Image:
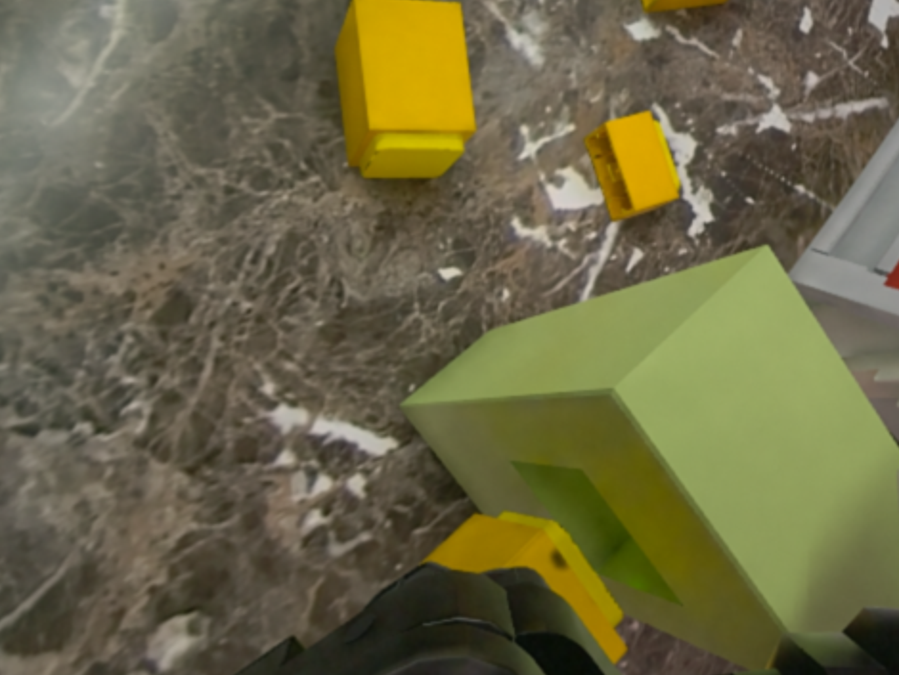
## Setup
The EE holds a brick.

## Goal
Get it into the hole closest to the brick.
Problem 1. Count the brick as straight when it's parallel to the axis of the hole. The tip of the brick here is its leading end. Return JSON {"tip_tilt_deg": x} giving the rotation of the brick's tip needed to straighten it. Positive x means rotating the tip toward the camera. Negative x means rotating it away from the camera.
{"tip_tilt_deg": 4.5}
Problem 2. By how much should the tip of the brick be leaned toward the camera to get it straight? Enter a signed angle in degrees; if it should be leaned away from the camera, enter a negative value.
4.5°
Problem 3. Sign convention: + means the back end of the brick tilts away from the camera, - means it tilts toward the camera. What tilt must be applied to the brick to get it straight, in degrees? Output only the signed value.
+4.5
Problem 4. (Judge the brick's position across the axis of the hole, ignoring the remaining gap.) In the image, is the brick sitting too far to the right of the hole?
Yes
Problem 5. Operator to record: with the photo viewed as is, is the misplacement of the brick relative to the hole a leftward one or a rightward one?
Rightward
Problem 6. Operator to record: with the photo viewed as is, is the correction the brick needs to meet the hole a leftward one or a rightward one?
Leftward
